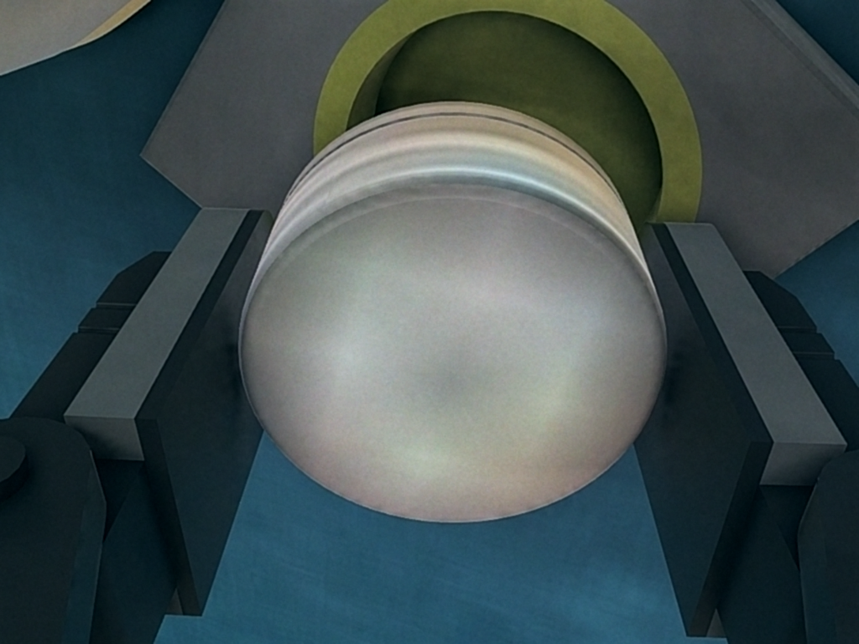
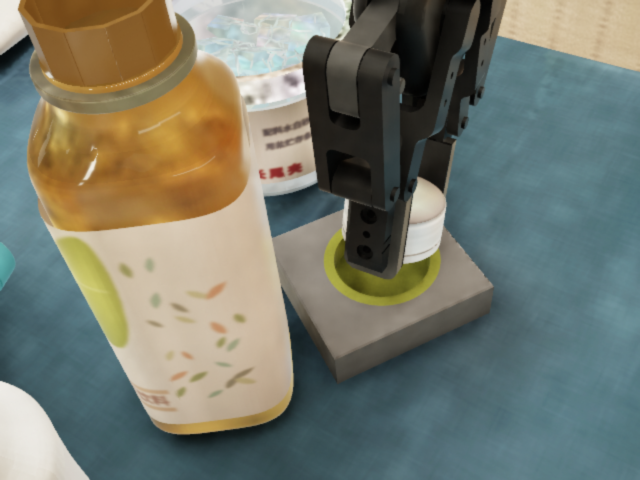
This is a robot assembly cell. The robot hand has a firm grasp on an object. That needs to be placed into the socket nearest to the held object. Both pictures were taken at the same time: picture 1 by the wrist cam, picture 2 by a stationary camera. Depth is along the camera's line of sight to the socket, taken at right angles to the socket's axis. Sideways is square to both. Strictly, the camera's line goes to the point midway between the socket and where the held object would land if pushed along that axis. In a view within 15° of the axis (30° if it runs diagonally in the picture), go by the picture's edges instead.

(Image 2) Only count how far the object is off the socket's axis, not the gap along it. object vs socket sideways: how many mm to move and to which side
4.0 mm, left
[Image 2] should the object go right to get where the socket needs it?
no
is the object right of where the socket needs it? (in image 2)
yes
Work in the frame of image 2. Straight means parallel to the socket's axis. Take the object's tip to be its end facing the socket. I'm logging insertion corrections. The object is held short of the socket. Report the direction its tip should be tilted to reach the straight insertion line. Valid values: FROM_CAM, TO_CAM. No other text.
FROM_CAM
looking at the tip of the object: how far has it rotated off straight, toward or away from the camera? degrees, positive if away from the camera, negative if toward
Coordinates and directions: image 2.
-14°
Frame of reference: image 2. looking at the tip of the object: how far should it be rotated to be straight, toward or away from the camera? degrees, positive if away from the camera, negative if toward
+14°
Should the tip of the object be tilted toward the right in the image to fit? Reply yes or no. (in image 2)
yes
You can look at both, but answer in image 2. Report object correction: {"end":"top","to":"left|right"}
{"end":"top","to":"left"}
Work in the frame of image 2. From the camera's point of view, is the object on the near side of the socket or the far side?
The near side.
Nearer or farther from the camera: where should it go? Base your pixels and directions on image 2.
farther
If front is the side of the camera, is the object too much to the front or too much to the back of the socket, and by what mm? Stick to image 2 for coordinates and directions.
Too much to the front, 2.1 mm.
